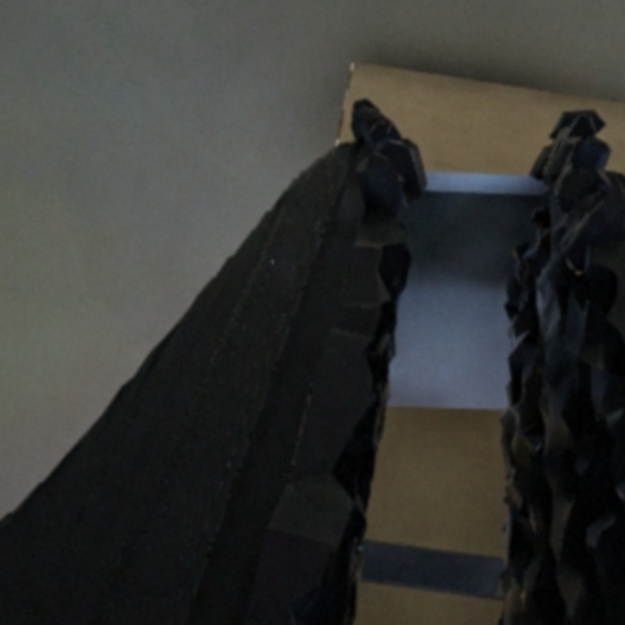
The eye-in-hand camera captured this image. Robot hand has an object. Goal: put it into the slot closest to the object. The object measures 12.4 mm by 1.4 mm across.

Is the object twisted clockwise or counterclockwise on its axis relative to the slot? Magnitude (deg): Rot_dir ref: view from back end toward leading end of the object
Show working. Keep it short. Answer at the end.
Across its leading end, its midline runs from [356, 398] to [507, 402]
Matched to the slot, that would run from [356, 392] to [507, 408]
So it's rolled about 5° counterclockwise
Answer: counterclockwise, 5°

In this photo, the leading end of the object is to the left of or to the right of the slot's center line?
left

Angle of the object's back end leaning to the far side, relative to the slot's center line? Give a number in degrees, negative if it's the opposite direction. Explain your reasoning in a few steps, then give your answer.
If it were straight, the object would be seen about 44° from end-on
It's seen about 24° from end-on
Its back end leans 44 - 24 = 20° to the near side, so its leading end points to the far side
Answer: -20

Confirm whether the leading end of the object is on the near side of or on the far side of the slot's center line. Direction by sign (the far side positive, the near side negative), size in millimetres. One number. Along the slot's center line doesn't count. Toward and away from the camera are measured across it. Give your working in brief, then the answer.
Leading end at [432, 400], slot at [423, 568]
Gap along the axis ≈ 15.0 mm
Pushed straight in, it lands at [405, 512]
Its miss has a component of 49.4 px to the far side
Scale that way ≈ 9.38 px/mm
Offset = 49.4 / 9.38 = 5.3 mm
Answer: 5.3

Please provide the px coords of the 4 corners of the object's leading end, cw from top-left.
[356, 390], [506, 394], [507, 410], [356, 406]

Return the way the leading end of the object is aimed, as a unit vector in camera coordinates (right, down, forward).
[-0.06, 0.53, 0.85]

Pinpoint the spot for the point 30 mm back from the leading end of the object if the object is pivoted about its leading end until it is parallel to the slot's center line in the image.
[505, 84]
